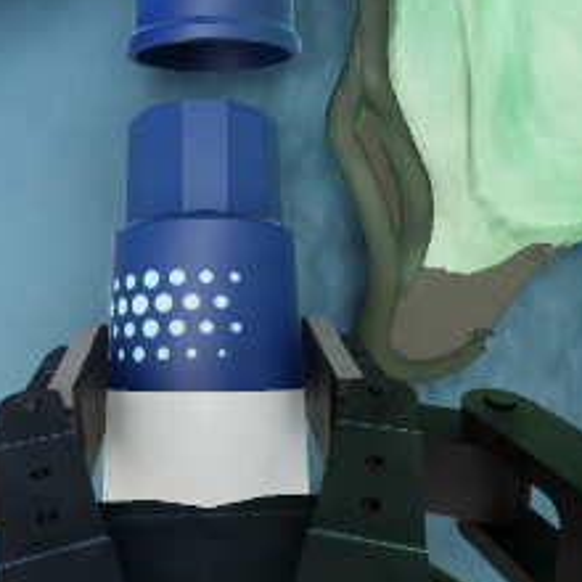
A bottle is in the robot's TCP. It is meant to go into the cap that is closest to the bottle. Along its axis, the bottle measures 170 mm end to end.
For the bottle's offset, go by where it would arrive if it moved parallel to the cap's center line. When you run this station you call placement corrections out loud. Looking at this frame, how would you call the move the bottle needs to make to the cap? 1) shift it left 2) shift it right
2

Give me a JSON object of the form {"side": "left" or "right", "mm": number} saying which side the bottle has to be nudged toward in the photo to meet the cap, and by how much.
{"side": "right", "mm": 3}

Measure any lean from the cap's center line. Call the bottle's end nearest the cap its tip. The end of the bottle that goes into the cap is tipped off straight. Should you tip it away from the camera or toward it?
toward

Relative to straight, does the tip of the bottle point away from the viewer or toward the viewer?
away

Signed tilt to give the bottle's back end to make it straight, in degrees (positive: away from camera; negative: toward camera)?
+18°
